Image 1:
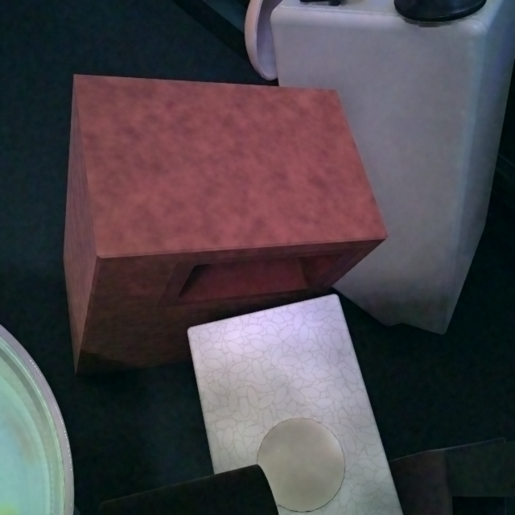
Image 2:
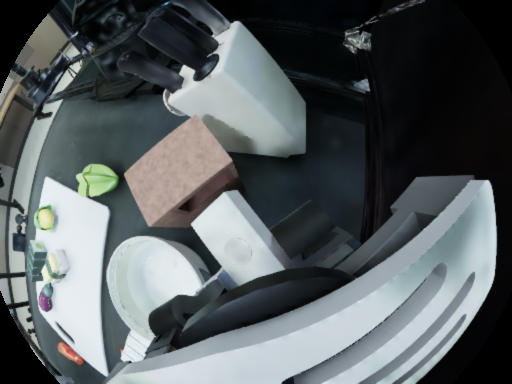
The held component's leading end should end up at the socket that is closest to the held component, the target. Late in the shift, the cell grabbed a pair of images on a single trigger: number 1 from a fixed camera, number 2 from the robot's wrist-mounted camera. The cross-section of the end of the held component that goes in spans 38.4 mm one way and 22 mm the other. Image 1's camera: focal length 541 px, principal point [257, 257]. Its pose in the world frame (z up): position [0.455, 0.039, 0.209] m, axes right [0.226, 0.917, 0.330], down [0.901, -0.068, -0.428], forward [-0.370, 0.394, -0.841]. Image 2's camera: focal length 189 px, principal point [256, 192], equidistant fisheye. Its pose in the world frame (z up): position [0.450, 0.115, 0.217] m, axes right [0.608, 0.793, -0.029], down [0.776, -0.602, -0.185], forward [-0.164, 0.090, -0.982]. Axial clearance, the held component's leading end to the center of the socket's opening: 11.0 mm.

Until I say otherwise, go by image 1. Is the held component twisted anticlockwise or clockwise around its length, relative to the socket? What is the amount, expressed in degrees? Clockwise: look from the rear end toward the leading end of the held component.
anticlockwise, 20.9°
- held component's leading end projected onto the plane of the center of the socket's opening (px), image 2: [205, 195]
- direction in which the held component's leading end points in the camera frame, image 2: [-0.62, -0.77, 0.14]
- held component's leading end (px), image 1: [262, 320]
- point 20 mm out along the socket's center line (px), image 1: [275, 350]
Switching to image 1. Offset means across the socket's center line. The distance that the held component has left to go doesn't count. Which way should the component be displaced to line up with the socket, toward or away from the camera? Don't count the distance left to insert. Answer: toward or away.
toward
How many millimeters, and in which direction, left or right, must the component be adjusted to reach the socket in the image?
1.4 mm, right
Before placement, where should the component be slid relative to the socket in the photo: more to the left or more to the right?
It should be slid more to the right.
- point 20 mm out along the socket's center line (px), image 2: [220, 215]
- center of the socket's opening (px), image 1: [258, 278]
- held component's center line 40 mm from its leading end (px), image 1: [301, 479]
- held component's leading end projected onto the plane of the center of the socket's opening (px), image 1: [253, 281]
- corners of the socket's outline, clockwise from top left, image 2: [177, 208], [223, 172], [229, 181], [190, 211]
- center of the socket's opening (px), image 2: [205, 194]
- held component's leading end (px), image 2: [213, 206]
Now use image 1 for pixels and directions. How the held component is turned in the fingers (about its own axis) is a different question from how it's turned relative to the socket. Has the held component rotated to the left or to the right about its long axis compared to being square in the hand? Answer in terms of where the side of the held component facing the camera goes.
left
